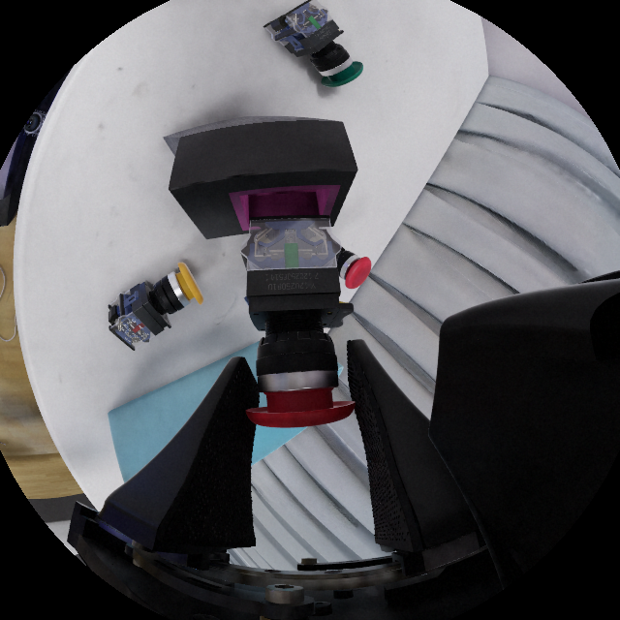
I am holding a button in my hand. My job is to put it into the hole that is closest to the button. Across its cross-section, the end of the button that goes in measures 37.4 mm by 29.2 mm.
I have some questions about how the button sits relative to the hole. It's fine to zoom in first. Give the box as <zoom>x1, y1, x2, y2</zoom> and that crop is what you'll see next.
<zoom>130, 70, 500, 440</zoom>
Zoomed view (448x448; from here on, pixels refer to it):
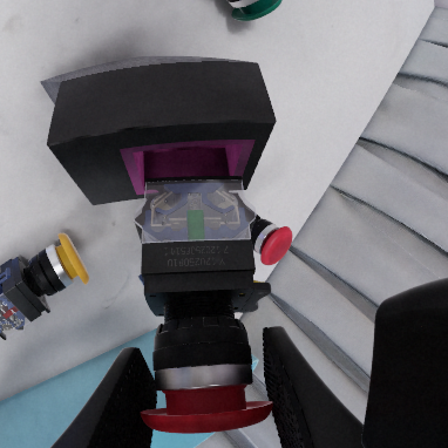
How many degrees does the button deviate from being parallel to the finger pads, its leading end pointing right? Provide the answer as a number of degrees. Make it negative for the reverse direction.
+3
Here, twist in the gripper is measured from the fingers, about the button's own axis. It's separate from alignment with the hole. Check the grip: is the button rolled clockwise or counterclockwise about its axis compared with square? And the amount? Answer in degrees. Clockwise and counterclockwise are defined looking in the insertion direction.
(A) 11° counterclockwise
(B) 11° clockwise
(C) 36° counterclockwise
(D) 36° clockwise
B
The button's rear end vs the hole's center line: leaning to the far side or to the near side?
Near side
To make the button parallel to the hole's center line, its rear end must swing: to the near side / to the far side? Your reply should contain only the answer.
Far side
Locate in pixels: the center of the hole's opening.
[187, 168]
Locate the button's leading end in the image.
[193, 202]
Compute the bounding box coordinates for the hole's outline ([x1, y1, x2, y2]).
[132, 144, 243, 190]
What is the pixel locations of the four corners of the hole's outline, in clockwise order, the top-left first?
[132, 152], [243, 144], [231, 183], [144, 190]
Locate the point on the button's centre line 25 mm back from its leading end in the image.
[196, 263]
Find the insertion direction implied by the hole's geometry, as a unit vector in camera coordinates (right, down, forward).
[-0.12, -0.99, 0.10]
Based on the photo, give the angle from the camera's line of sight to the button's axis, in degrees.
53
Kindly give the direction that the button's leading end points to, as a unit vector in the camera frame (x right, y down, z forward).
[-0.07, -0.94, 0.32]
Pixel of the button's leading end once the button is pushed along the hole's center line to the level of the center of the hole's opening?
[190, 167]
